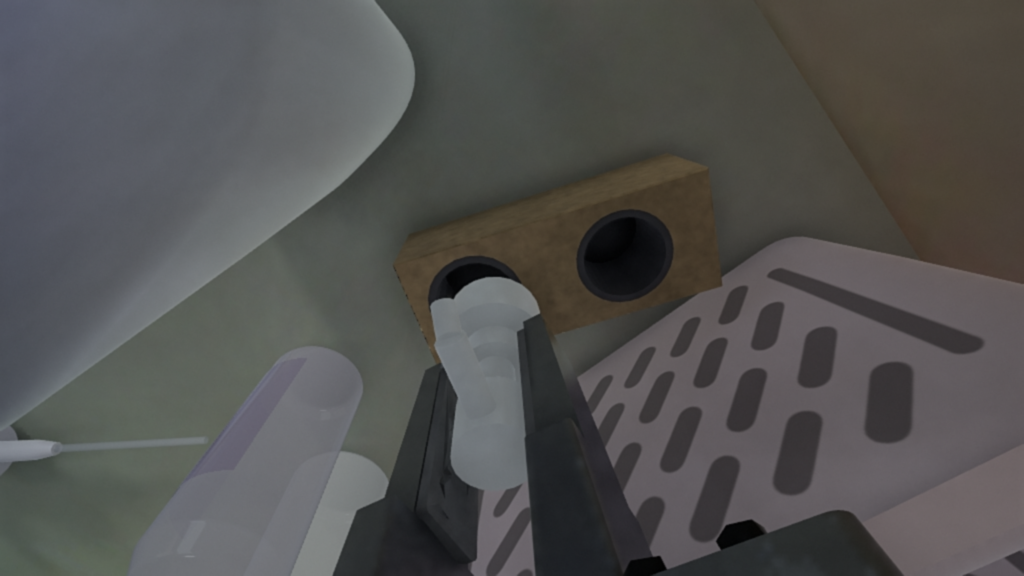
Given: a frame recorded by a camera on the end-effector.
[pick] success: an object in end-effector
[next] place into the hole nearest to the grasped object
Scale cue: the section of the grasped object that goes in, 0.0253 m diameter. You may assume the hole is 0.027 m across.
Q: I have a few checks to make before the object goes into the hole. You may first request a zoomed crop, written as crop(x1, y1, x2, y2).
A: crop(330, 140, 670, 480)
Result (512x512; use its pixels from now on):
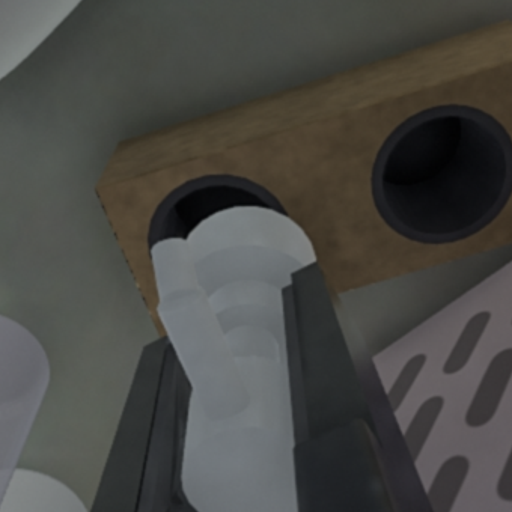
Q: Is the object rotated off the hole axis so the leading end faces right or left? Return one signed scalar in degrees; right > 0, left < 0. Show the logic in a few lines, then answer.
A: Leading end at (247, 268)
50 mm back along its center line: (245, 465)
If it were straight, that would be at (257, 468)
The difference has a component of 11.3 px left
At about 8.74 px/mm, that's 11.3 / 8.74 = 1.3 mm
Its rear end leans asin(1.3 / 50) = 1° that way, so its leading end points right
Answer: 1
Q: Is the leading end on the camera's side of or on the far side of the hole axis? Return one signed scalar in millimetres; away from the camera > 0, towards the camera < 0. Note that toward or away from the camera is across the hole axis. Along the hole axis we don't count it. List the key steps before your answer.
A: Leading end at (247, 268), hole at (221, 244)
Gap along the axis ≈ 23.2 mm
Pushed straight in, it lands at (245, 218)
Its miss has a component of 25.8 px towards the camera
Scale that way ≈ 4.25 px/mm
Offset = 25.8 / 4.25 = 6.1 mm
Answer: -6.1
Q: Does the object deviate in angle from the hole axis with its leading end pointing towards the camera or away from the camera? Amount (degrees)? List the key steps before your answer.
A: If it were straight, the object would be seen about 27° from end-on
It's seen about 27° from end-on
Its rear end leans 27 - 27 = 0°
Answer: 0°
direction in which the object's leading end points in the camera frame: [-0.03, -0.39, 0.92]
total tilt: 2°
